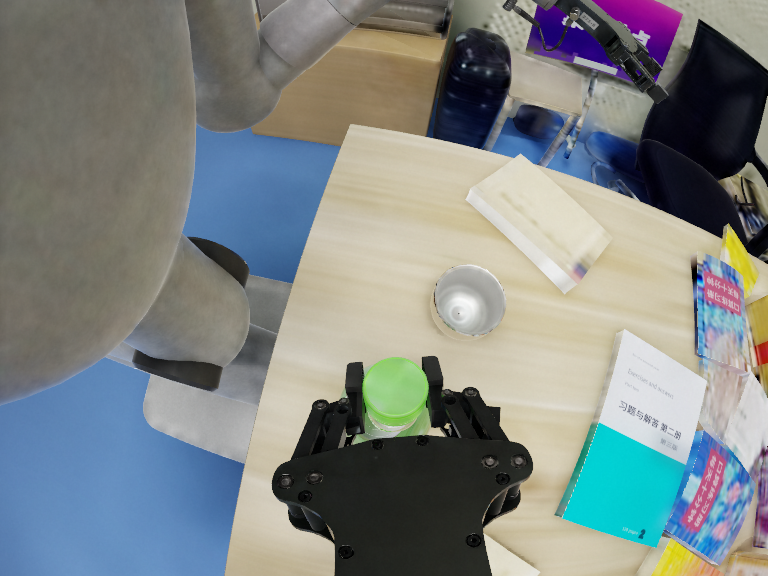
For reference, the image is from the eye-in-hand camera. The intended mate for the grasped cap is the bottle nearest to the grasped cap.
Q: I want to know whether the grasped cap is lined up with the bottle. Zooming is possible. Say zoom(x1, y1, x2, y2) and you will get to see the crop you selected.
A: zoom(330, 340, 440, 450)
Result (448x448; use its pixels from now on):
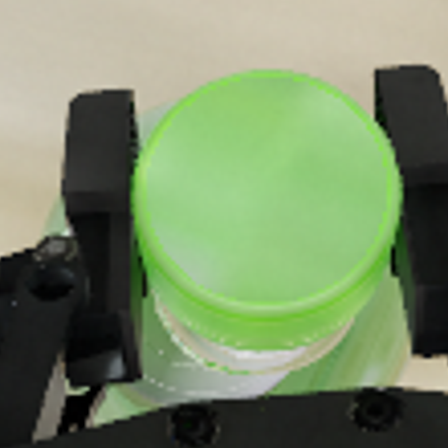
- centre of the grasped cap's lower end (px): (265, 231)
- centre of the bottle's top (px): (265, 275)
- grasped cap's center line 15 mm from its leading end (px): (263, 193)
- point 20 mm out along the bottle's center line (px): (280, 268)
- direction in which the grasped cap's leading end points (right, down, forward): [0.05, 0.56, 0.83]
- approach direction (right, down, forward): [-0.05, 0.37, 0.93]
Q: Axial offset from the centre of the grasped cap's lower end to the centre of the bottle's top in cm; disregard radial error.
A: Hard to tell when looking along the axis: roughly 0.00 to 1.90 cm. A side view would settle it.
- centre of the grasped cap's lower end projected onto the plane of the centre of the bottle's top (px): (260, 235)
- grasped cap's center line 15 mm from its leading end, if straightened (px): (276, 222)
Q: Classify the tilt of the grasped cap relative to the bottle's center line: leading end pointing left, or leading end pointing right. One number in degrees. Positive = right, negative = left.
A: 5
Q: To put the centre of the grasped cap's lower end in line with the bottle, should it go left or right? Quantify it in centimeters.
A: right, 0.06 cm
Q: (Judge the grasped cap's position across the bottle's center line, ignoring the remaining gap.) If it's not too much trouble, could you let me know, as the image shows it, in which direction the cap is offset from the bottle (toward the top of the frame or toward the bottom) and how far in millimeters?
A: Toward the top of the frame, 5.0 mm
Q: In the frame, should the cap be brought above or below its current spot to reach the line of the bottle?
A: Below
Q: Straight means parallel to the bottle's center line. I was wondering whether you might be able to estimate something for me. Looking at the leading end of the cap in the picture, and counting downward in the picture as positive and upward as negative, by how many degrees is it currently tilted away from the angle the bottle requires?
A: +13°
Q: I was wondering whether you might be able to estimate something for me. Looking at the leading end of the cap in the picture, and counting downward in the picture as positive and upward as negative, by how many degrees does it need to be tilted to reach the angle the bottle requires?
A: -13°
